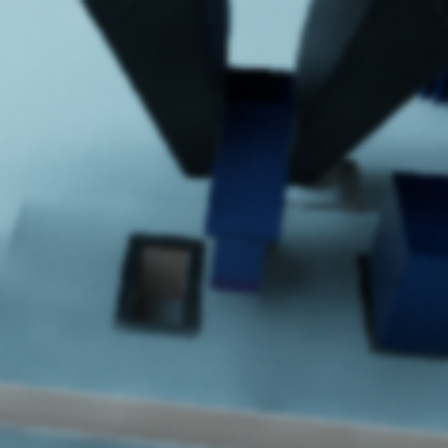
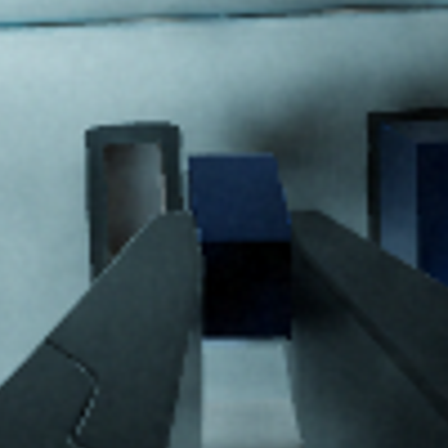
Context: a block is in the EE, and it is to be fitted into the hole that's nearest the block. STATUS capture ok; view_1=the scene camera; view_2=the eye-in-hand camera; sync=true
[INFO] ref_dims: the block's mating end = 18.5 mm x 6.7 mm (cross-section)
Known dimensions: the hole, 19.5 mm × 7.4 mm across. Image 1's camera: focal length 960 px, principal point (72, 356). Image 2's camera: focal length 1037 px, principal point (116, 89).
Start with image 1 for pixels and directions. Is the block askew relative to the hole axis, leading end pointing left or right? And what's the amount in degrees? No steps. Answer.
Right, 1°

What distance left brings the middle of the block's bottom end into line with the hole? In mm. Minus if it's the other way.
10.2

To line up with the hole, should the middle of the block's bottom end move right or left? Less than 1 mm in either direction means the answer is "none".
Left
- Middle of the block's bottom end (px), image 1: (236, 253)
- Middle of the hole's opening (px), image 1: (162, 281)
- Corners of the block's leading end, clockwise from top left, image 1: (217, 215), (261, 220), (257, 295), (208, 289)
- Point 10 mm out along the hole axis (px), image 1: (167, 226)
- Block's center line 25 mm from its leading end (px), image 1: (259, 92)
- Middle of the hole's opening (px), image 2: (136, 218)
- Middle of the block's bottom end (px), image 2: (222, 228)
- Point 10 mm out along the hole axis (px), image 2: (138, 237)
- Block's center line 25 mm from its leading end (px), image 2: (246, 287)
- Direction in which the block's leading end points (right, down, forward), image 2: [0.01, -0.10, 1.00]
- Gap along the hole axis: 6.6 mm
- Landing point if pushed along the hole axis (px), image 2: (216, 216)
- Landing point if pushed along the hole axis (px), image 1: (230, 289)
